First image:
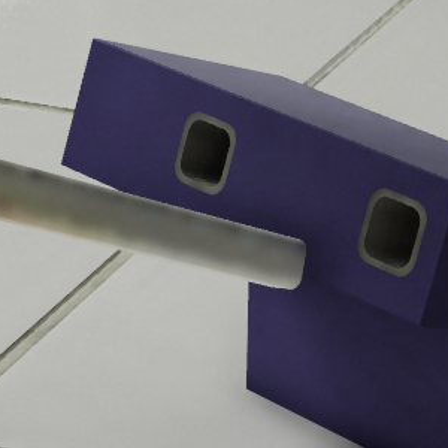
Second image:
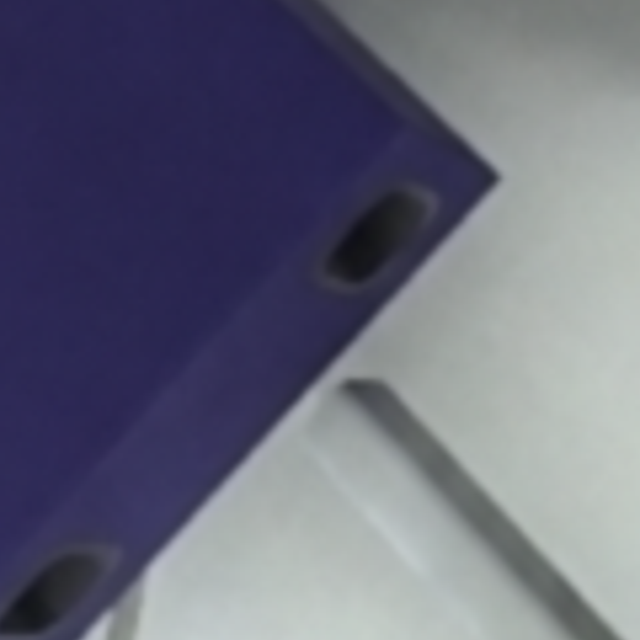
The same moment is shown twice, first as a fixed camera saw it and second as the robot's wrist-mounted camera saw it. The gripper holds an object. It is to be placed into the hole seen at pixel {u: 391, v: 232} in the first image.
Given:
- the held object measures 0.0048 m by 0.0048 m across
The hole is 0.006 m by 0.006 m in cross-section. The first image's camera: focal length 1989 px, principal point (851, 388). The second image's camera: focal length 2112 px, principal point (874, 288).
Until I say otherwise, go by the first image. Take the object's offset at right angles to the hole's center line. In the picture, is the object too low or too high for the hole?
It's too low in the picture.

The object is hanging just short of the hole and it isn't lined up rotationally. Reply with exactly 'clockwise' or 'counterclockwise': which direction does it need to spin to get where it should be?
clockwise

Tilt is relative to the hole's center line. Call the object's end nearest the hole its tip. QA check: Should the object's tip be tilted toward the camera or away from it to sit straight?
The tip should be tilted 2° toward the camera.

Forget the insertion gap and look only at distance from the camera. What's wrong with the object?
Too far from the camera.

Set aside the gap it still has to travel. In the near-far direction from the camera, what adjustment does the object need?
Move it nearer the camera.

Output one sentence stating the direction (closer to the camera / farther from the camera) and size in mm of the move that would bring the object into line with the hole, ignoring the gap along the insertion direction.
Move it 10.5 mm closer to the camera.

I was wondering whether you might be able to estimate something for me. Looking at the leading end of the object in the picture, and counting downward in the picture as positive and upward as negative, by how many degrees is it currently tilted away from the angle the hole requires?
+7°

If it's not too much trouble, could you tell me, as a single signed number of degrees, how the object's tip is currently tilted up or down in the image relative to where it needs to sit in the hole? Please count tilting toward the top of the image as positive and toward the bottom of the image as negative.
-7°

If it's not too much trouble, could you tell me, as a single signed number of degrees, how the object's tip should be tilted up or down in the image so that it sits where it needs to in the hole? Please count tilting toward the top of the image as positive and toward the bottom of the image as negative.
+7°
